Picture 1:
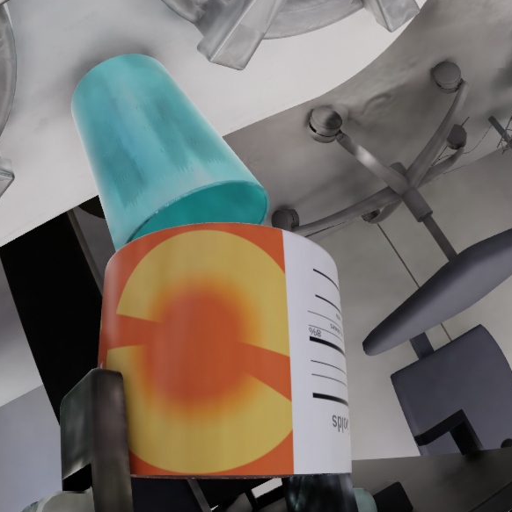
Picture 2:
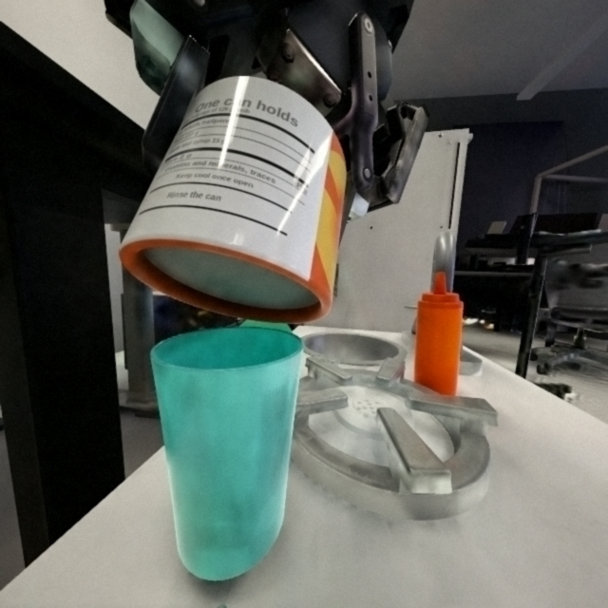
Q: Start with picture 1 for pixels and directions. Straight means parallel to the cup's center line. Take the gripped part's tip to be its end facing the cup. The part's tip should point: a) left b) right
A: a

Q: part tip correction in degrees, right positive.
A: -25

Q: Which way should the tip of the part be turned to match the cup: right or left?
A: Left
